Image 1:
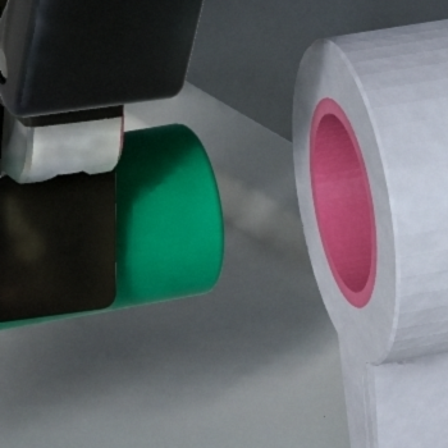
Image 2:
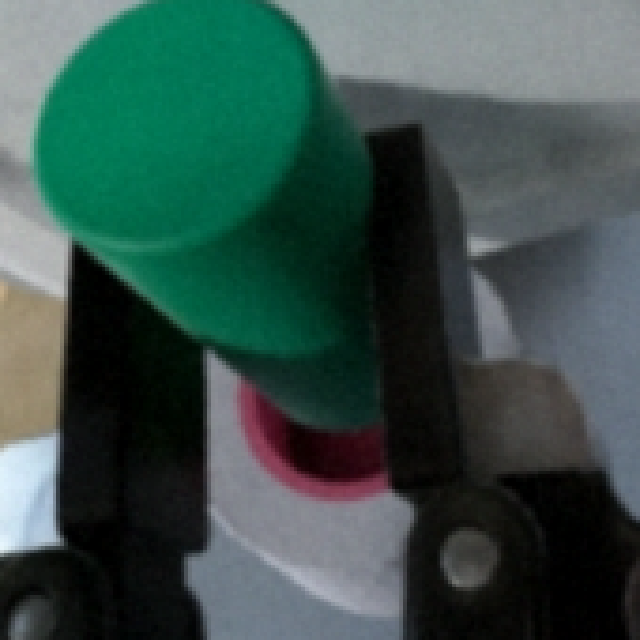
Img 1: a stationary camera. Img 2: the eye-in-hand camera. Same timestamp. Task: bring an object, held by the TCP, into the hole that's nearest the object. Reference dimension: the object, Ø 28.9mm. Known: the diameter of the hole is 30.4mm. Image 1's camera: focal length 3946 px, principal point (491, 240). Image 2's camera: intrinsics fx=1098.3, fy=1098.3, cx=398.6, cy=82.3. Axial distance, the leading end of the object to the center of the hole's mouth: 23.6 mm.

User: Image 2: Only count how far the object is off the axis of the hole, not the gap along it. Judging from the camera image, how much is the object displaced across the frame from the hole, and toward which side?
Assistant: 6 mm toward the right

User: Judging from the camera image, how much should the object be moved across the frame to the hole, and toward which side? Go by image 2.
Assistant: 6 mm toward the left

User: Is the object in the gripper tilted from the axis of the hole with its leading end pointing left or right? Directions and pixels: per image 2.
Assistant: right

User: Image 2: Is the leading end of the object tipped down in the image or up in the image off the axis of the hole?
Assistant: up

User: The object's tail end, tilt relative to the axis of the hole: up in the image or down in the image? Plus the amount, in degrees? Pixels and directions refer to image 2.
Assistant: down, 2 degrees

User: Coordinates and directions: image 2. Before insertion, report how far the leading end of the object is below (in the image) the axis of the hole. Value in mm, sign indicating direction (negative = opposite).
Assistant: +1

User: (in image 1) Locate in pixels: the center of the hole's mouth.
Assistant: (342, 203)

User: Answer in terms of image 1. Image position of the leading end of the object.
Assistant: (196, 207)

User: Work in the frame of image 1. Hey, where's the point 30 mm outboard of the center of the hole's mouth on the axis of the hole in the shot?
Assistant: (170, 231)

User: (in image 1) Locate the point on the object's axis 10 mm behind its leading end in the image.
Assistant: (140, 216)

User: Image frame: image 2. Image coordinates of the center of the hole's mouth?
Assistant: (347, 382)

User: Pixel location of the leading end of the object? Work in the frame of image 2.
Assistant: (351, 328)

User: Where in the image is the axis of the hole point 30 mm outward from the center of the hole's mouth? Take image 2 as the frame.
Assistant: (299, 310)

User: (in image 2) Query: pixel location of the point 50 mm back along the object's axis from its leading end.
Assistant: (216, 164)

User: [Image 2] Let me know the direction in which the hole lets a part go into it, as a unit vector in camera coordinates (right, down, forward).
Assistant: [0.18, 0.55, 0.82]

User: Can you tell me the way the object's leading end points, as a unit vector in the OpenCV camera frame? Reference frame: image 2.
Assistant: [0.24, 0.51, 0.82]

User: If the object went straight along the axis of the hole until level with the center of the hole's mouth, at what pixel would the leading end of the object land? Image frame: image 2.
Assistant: (383, 383)

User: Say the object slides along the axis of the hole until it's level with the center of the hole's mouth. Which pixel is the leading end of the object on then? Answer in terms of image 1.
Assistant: (331, 185)
